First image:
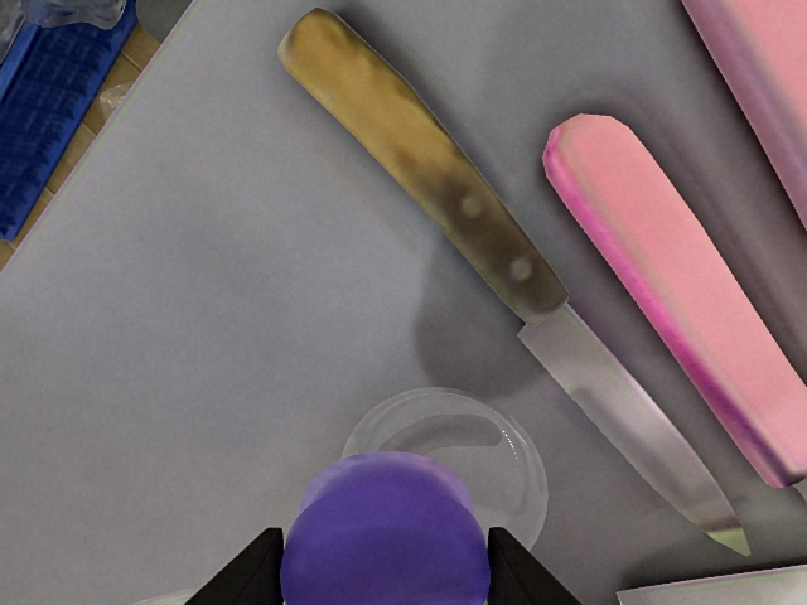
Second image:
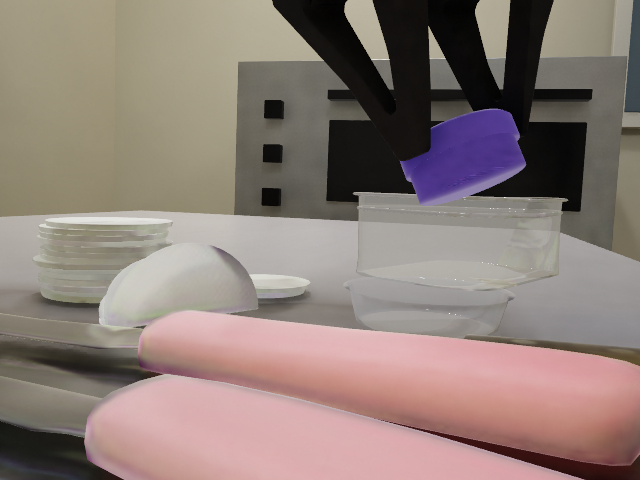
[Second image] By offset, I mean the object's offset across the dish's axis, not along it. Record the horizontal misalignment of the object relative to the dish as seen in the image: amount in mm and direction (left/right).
13 mm right
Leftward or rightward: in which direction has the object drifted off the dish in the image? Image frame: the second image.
Rightward
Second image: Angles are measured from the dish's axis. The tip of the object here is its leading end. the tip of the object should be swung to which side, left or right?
left
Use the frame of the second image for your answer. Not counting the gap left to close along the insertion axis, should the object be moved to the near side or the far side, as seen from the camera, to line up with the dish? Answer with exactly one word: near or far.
far
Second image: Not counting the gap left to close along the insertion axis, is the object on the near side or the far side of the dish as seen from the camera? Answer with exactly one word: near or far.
near
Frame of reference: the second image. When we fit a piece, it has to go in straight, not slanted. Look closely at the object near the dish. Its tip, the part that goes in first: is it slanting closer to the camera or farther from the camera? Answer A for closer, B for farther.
A
